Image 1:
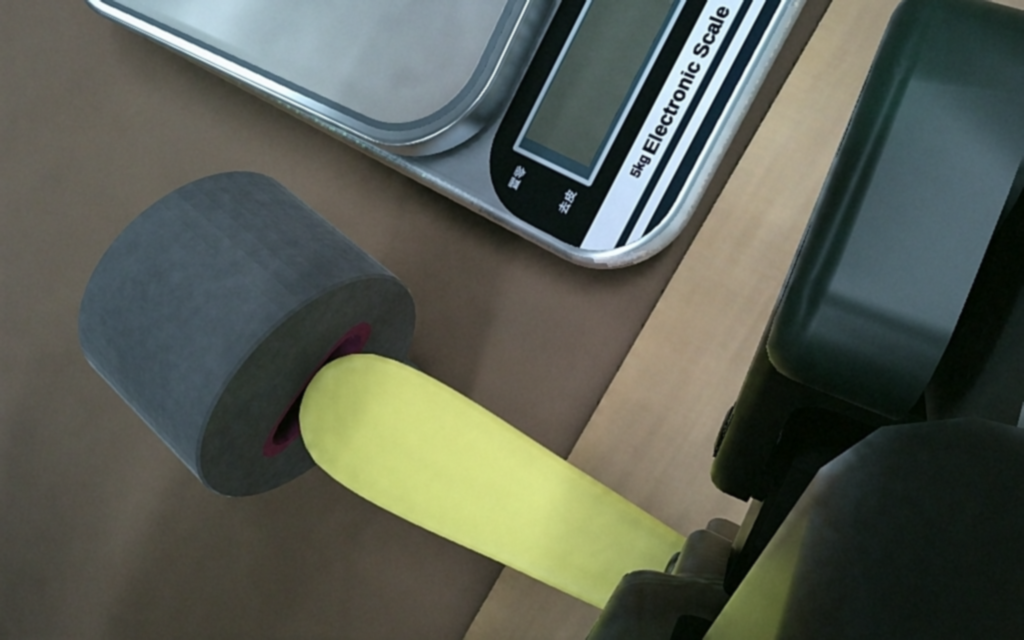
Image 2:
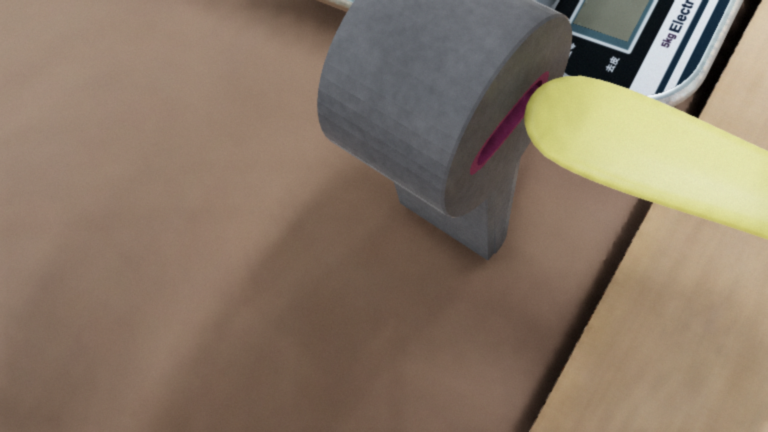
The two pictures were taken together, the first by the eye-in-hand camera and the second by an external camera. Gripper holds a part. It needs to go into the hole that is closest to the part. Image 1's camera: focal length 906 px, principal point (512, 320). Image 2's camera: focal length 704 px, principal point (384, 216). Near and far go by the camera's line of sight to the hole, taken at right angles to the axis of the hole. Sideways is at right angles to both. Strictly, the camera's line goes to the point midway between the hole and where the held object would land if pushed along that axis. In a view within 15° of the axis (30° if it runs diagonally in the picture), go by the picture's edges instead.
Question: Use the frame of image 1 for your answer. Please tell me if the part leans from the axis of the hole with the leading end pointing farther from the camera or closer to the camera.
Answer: Closer
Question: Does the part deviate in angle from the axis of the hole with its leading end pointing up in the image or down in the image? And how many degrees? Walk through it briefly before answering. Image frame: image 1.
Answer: Leading end at (308, 387)
50 mm back along its center line: (557, 526)
If it were straight, that would be at (517, 581)
The difference has a component of 67.7 px up in the image
At about 6.41 px/mm, that's 67.7 / 6.41 = 10.6 mm
Its tail end leans asin(10.6 / 50) = 12° that way, so its leading end points down in the image
Final answer: Down, 12°
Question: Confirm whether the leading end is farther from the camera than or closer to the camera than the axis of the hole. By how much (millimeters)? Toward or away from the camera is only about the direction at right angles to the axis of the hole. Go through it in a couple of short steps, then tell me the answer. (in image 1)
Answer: Image 1: leading end at (308, 387), hole at (317, 390)
Image 2: leading end at (528, 101), hole at (510, 122)
Let g be the gap along the axis, d the offset away from image 1's camera, and s the offset downward in image 1
s ≈ 0.8 mm
In image 1 it looks -1.4 mm out along the axis: 0.88 g + 0.47 d = -1.4
In image 2 it looks -5.7 mm across the axis (down is positive): 0.71 d + 0.7 s = -5.7
Solving: g = 3.1 mm, d = -8.8 mm
Final answer: Closer, 8.8 mm
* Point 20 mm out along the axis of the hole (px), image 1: (390, 457)
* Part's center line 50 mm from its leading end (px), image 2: (761, 194)
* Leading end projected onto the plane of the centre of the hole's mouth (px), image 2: (516, 94)
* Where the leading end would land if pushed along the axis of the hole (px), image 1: (297, 377)
